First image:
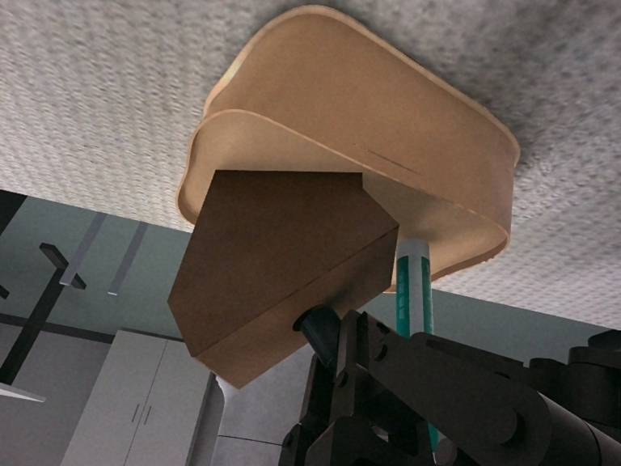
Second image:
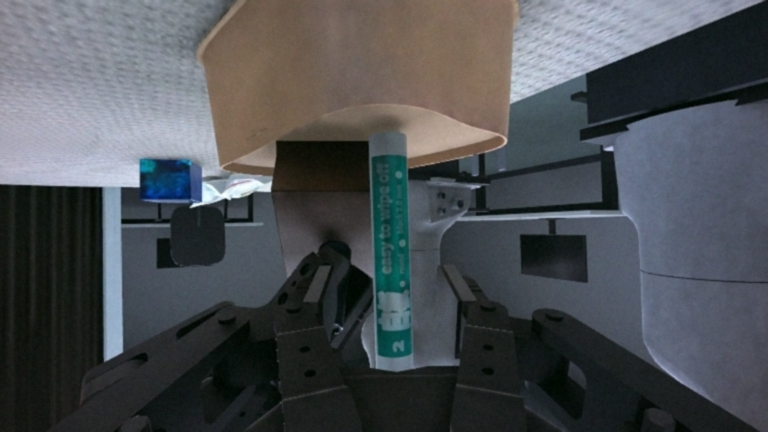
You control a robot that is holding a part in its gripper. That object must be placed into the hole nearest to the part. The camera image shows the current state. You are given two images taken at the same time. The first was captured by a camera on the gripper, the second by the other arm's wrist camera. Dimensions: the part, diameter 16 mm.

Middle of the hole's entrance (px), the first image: (310, 317)
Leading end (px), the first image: (316, 319)
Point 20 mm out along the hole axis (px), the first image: (338, 358)
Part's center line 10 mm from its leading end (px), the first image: (329, 338)
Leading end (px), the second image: (336, 250)
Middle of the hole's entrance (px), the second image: (334, 250)
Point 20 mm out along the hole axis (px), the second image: (334, 282)
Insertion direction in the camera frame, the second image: [-0.09, -0.73, 0.67]
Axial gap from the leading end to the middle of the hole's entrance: 2 mm
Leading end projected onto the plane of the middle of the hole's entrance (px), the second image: (336, 248)
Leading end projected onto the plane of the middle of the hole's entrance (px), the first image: (314, 316)
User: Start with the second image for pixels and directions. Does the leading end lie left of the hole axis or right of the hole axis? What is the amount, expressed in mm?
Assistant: 1 mm right
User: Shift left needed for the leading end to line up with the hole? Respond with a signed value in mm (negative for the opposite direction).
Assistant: 1
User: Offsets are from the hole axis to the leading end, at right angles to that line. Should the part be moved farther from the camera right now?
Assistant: Yes
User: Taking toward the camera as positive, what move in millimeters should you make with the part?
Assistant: -2 mm
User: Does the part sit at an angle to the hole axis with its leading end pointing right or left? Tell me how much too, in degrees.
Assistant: 6 degrees right
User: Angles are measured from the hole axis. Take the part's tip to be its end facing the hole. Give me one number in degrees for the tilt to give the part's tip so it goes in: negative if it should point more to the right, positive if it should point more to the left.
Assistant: +6°
